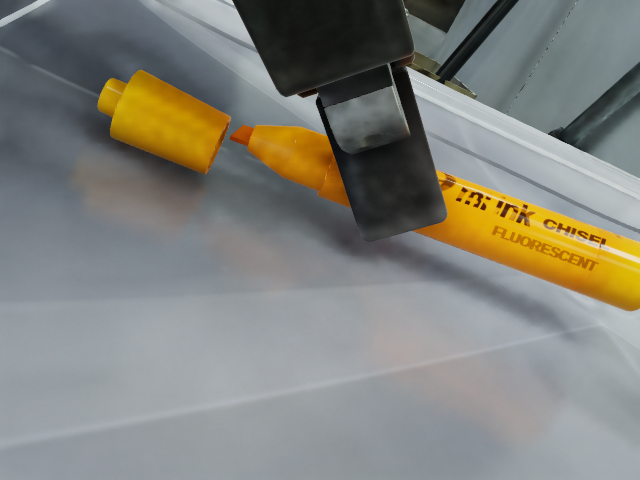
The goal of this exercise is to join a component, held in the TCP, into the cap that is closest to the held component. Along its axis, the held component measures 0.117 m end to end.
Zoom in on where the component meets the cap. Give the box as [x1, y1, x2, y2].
[190, 40, 350, 200]
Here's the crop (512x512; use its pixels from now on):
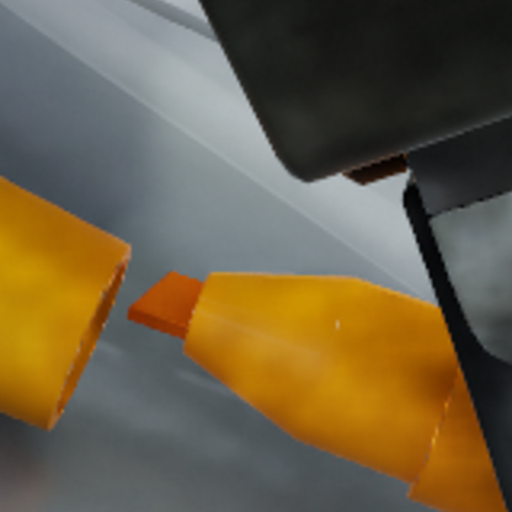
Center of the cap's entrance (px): (90, 339)
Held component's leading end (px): (134, 295)
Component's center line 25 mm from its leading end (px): (427, 402)
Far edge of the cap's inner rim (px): (96, 340)
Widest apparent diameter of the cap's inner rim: 174 px
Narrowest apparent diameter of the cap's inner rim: 12 px
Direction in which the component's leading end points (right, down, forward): [-0.94, -0.33, -0.08]
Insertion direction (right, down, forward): [-0.90, -0.41, -0.12]
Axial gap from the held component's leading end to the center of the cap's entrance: 1.6 mm
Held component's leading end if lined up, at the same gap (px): (109, 347)
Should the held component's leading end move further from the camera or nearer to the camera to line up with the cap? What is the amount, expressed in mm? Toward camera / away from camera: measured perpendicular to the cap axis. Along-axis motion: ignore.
Unclear from this view: somewhere between 6.0 mm nearer and 9.0 mm further. I'd look again from closer, or from another side.
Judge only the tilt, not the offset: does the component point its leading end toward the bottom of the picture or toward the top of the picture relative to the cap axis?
Down
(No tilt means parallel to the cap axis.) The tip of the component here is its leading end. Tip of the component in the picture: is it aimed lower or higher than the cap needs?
lower
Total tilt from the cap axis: 5°
